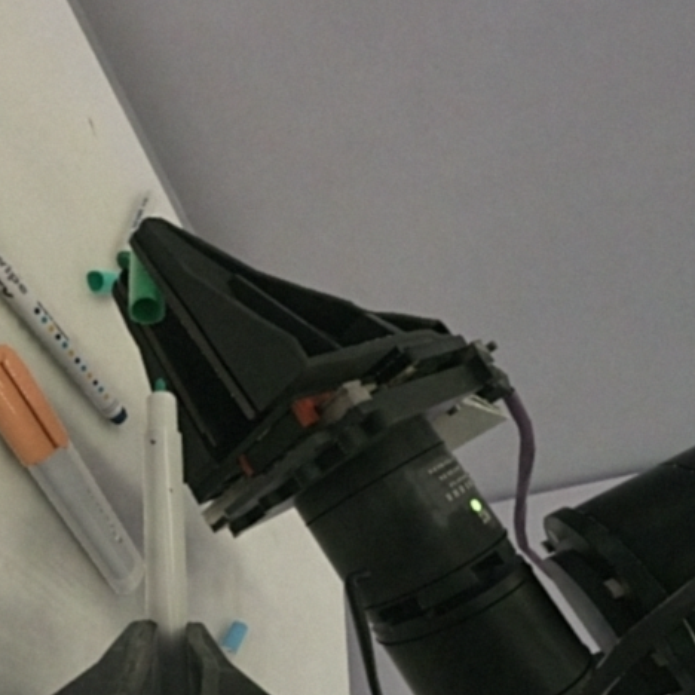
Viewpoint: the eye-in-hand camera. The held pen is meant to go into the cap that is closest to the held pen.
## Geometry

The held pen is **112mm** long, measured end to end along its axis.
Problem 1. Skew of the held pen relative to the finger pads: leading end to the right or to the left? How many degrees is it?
0 degrees
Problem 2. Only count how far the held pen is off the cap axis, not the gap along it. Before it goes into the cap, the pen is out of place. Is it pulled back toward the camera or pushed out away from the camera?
Pushed out
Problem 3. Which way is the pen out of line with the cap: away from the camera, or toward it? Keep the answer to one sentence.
It is out of line away from the camera.
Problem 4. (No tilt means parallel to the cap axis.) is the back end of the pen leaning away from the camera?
yes
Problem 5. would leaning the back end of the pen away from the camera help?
no
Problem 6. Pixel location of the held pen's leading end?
(159, 379)
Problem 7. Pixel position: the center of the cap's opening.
(146, 310)
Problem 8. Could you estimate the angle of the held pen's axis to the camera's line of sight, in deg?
62
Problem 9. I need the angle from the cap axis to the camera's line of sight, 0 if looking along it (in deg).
39
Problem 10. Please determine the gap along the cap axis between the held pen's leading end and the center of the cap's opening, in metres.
0.0287
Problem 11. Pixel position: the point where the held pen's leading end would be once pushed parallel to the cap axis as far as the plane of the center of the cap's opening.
(159, 315)
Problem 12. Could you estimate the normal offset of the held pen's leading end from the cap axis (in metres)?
0.0045
